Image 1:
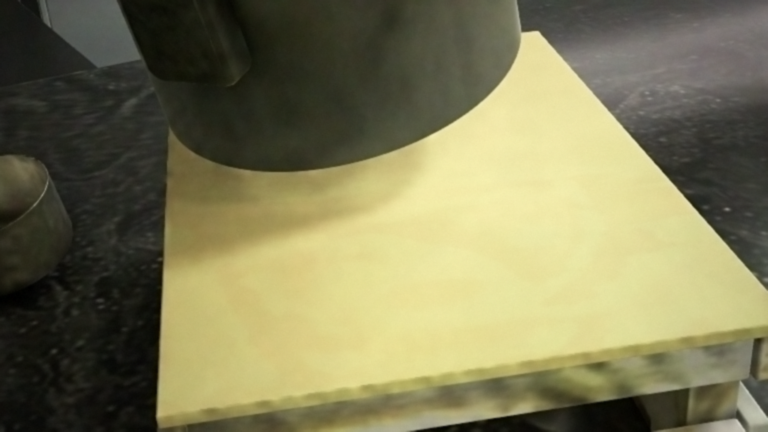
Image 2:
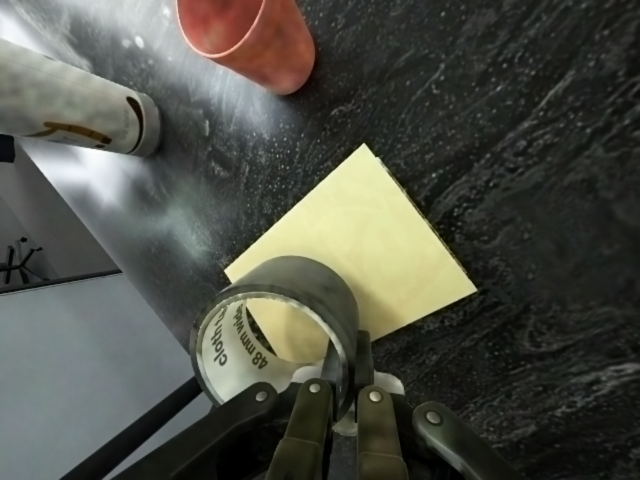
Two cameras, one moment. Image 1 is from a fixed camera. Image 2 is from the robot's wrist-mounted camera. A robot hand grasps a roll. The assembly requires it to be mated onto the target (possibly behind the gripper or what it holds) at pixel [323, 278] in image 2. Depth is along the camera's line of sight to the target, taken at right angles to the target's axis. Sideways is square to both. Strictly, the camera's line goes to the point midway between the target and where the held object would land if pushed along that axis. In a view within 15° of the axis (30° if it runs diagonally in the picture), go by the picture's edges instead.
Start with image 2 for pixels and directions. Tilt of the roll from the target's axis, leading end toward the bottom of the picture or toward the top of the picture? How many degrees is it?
Up, 11°
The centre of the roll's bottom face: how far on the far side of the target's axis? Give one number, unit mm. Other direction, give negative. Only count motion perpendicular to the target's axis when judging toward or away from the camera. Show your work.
Image 2: leading end at (295, 316), target at (323, 278)
Image 1: leading end at (340, 60), target at (404, 164)
Let g be the gap along the axis, d the offset away from image 2's camera, and s the offset downward in image 2
s ≈ 7.5 mm
In image 2 it looks 31.1 mm out along the axis: 0.47 g + 0.88 d - 0.04 s = 31.1
In image 1 it looks 26.2 mm out along the axis: 0.89 g + 0.44 d - 0.11 s = 26.2
Solving: g = 17.3 mm, d = 26.4 mm
Final answer: 26.4
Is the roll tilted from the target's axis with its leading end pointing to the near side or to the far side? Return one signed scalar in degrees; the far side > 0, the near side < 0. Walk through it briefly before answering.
Leading end at (295, 316)
30 mm back along its center line: (280, 343)
If it were straight, that would be at (270, 339)
The difference has a component of 4.6 px to the near side
At about 1.32 px/mm, that's 4.6 / 1.32 = 3.5 mm
Its back end leans asin(3.5 / 30) = 7° that way, so its leading end points to the far side
Final answer: 7
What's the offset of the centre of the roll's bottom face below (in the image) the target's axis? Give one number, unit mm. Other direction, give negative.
7.5
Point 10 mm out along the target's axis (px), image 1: (401, 125)
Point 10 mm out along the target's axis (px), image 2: (317, 282)
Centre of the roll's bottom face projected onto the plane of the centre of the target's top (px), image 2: (306, 306)
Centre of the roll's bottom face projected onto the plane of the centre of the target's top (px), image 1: (346, 126)
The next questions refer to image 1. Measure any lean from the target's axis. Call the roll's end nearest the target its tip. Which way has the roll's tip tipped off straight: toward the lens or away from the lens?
Away from the lens, by 9°.
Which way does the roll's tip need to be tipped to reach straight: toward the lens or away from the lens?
Toward the lens, by 9°.
